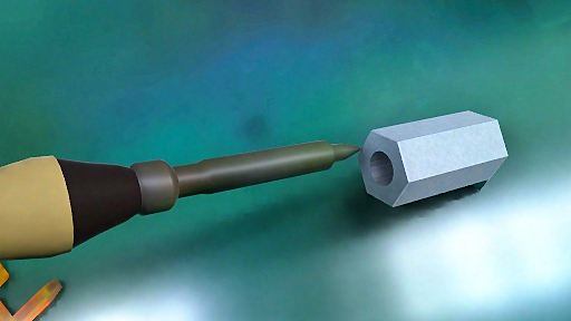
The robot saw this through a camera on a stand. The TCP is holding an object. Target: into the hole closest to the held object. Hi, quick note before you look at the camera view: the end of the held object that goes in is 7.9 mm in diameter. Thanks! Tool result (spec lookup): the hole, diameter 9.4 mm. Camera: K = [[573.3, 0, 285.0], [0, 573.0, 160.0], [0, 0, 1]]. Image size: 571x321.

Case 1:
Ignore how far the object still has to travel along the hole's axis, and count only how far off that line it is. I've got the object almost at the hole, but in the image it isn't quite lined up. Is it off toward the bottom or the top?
top
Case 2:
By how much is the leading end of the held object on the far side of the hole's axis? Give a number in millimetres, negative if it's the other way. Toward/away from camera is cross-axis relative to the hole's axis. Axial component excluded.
5.5
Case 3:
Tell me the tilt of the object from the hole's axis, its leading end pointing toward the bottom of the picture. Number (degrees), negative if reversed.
1
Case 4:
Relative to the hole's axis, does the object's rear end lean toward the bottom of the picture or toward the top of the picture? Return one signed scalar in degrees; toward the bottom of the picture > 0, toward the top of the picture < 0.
-1
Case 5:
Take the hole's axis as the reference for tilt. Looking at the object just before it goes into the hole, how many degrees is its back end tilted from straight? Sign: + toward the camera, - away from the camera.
+3°
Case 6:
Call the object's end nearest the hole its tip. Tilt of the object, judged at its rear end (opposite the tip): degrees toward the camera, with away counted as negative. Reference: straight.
3°
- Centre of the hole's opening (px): (381,168)
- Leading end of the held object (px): (359,148)
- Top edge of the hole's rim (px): (377,151)
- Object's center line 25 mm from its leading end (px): (282,162)
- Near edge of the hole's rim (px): (392,166)
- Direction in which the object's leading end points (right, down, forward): [0.83, -0.15, 0.53]
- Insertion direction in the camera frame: [0.85, -0.18, 0.49]
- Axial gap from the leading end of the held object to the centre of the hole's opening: 1.4 mm
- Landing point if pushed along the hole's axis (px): (363,147)
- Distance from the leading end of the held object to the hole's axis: 8.5 mm
